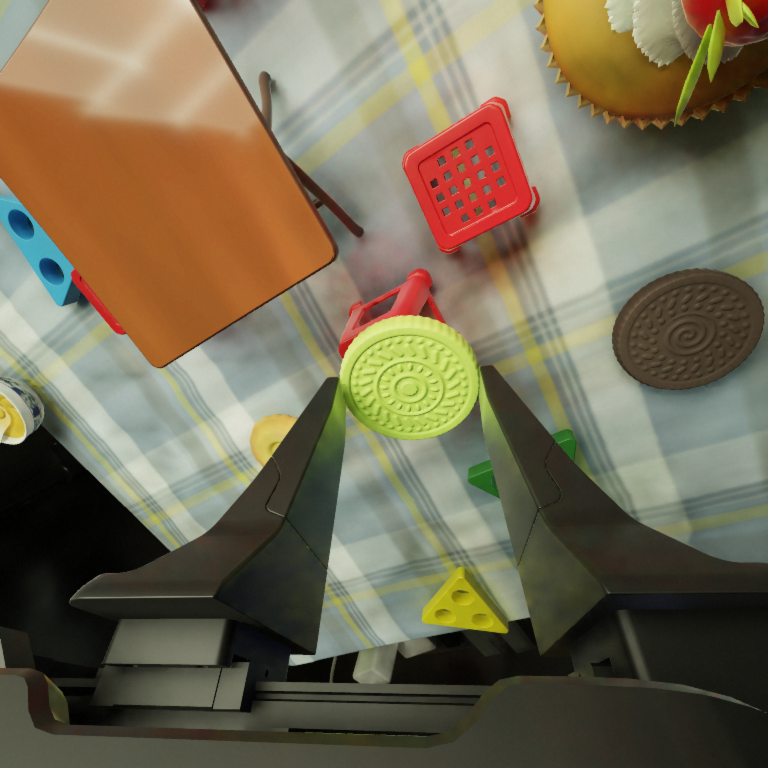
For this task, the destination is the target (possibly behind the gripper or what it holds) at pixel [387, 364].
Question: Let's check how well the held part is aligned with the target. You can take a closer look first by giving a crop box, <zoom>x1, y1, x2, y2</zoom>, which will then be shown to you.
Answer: <zoom>280, 220, 540, 480</zoom>
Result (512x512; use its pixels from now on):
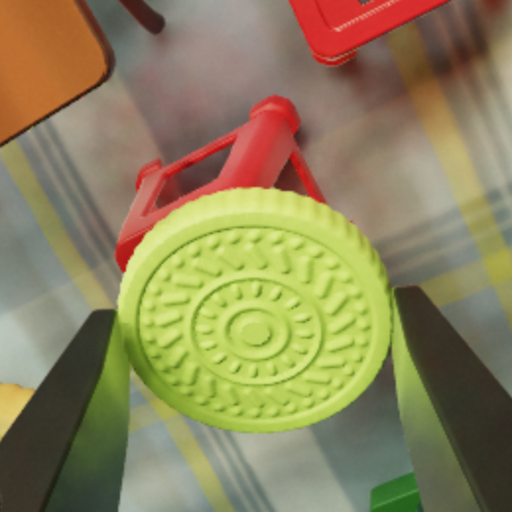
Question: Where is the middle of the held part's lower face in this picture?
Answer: [255, 307]
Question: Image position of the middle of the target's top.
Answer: [211, 283]
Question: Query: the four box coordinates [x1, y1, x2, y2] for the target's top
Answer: [103, 177, 321, 376]
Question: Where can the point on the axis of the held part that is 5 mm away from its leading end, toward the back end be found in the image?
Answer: [255, 324]
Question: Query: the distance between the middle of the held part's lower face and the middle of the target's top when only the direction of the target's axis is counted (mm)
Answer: 7 mm
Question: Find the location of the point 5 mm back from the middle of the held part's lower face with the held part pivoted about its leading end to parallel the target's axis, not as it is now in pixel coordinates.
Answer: [250, 320]
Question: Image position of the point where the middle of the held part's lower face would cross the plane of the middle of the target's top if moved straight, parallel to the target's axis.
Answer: [261, 289]
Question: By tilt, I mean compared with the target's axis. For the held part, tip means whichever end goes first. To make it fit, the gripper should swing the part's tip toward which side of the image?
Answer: Right
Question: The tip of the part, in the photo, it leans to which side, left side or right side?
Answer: left
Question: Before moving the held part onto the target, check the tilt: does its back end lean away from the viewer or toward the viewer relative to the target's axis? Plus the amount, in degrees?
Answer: away, 5 deg
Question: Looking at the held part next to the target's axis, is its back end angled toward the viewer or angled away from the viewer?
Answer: away
